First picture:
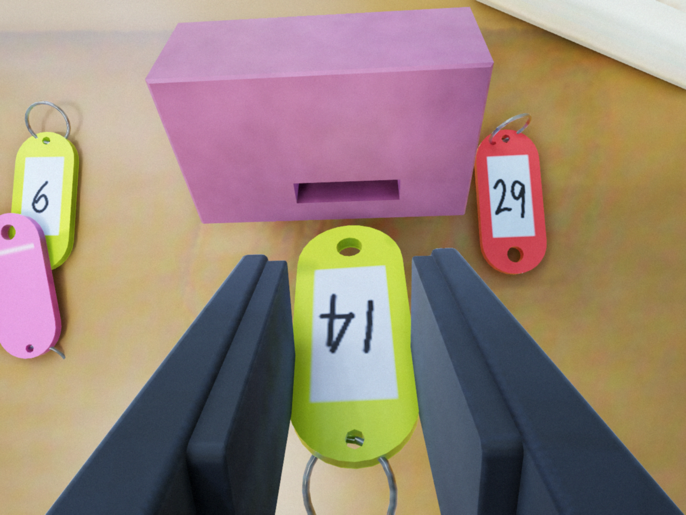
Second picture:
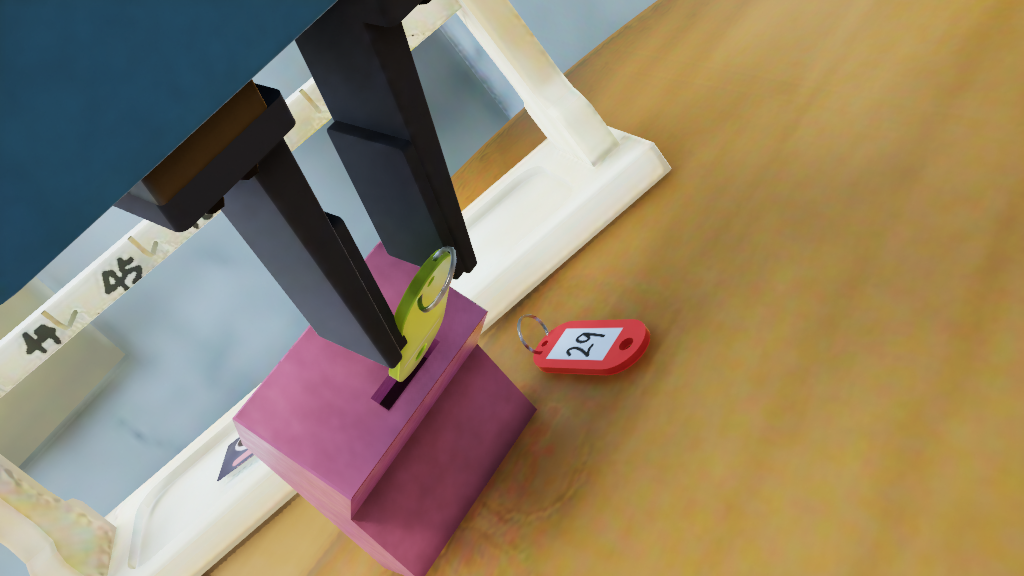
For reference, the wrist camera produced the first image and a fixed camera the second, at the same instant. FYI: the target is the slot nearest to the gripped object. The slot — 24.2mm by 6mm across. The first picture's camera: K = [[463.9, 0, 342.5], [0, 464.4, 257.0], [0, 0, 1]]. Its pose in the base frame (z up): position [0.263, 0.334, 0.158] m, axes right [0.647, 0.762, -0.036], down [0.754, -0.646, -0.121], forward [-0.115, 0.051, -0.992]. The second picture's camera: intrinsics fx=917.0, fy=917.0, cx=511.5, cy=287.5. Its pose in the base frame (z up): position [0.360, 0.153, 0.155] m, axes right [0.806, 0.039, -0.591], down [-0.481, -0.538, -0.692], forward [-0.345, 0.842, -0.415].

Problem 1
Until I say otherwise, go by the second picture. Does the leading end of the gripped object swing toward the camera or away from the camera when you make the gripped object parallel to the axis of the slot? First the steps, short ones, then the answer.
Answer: If it were straight, the gripped object would be seen about 20° from end-on
It's seen about 22° from end-on
Its back end leans 22 - 20 = 2° away from the camera, so its leading end points toward the camera
Answer: away

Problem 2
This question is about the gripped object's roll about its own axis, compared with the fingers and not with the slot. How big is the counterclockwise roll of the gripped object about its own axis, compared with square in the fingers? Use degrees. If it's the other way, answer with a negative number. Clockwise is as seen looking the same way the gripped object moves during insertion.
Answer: 3

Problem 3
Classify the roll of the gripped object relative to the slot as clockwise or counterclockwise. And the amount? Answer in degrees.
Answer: counterclockwise, 2 deg

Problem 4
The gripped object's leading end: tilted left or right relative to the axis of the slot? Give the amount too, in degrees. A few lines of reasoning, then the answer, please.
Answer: Leading end at [415, 358]
50 mm back along its center line: [426, 270]
If it were straight, that would be at [429, 277]
The difference has a component of 4.4 px left
At about 4.72 px/mm, that's 4.4 / 4.72 = 0.9 mm
Its back end leans asin(0.9 / 50) = 1° that way, so its leading end points right
Answer: right, 1 deg

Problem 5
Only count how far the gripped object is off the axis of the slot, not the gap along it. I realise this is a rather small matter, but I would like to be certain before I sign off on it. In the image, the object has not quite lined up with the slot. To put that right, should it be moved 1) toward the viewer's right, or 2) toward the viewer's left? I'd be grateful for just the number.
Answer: 2
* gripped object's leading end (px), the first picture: [349, 230]
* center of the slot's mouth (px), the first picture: [347, 191]
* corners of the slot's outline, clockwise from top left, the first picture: [293, 183], [400, 179], [399, 199], [296, 203]
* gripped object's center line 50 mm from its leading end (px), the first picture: [356, 469]
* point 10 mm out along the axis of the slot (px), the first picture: [347, 222]
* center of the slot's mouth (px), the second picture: [405, 369]
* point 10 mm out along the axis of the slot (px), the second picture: [407, 356]
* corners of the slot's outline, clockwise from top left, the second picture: [422, 330], [440, 341], [388, 410], [370, 398]
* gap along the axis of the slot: 10.6 mm
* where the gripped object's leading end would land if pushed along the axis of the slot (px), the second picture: [412, 372]
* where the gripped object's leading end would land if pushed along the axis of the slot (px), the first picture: [349, 198]
